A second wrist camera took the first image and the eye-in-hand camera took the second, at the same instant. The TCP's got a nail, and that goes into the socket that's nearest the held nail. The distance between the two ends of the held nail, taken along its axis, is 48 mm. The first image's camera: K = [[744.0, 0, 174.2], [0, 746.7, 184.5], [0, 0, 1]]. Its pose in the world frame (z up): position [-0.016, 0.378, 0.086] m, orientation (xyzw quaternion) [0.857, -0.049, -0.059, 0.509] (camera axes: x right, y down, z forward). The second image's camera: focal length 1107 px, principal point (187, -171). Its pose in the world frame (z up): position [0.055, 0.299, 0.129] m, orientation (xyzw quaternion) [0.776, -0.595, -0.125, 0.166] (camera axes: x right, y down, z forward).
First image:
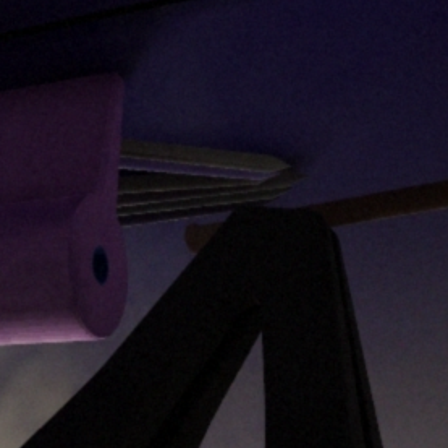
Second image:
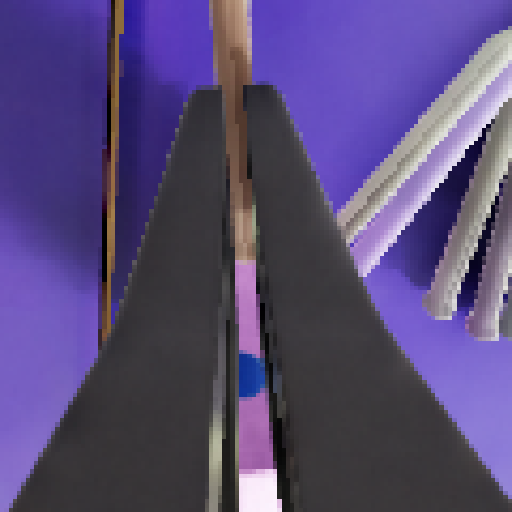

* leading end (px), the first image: (190, 239)
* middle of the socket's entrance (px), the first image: (100, 265)
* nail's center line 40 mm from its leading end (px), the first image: (446, 194)
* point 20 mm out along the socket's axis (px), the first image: (215, 255)
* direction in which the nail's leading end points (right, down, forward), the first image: [-0.88, 0.19, 0.43]
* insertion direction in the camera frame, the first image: [-0.94, 0.11, 0.31]
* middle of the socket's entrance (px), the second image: (239, 374)
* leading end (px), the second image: (246, 248)
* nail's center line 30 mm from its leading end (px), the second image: (229, 17)
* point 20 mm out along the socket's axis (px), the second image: (256, 240)
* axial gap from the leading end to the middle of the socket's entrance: 15.8 mm
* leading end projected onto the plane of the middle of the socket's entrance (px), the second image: (233, 351)
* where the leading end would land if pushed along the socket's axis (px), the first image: (101, 247)

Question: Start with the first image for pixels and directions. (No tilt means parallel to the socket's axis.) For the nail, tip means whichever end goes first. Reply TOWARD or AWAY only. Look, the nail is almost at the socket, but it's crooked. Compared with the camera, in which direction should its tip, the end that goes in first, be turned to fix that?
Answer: TOWARD

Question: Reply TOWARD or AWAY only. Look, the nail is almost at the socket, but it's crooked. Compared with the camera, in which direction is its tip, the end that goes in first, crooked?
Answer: AWAY

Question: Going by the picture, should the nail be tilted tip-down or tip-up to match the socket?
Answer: tip-up

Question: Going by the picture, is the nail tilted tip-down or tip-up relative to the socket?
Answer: tip-down

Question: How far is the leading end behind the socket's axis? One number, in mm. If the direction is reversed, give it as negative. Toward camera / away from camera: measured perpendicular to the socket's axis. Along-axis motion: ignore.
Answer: 0.7

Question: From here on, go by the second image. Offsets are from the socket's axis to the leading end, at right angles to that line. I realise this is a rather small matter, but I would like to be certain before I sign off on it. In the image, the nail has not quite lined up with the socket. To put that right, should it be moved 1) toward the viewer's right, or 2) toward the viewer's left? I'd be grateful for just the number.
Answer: 1
